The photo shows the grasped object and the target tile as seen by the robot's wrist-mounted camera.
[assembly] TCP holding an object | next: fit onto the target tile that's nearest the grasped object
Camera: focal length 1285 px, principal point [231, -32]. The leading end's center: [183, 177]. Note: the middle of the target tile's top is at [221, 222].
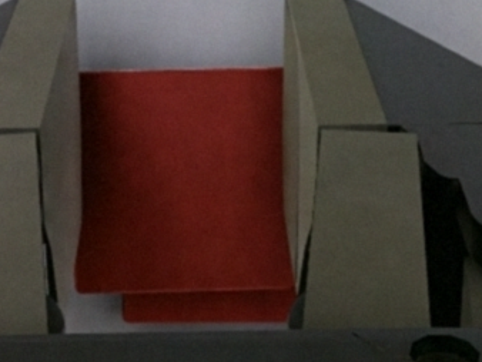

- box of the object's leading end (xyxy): [73, 66, 294, 290]
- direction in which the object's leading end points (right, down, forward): [-0.03, 0.05, 1.00]
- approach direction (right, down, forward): [-0.04, 0.17, 0.98]

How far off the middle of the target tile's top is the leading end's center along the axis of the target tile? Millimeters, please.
Can't tell exactly from nearly end-on: about 7 to 25 mm. A side view would settle it.
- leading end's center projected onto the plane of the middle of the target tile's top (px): [183, 179]

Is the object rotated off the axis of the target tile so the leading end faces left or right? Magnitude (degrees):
0°

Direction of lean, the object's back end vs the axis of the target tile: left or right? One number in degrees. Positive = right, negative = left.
0

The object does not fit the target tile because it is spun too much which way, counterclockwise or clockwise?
counterclockwise

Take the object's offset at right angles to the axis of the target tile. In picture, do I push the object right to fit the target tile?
Yes

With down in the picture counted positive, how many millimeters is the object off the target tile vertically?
-5.6 mm

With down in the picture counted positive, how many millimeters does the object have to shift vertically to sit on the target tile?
5.6 mm
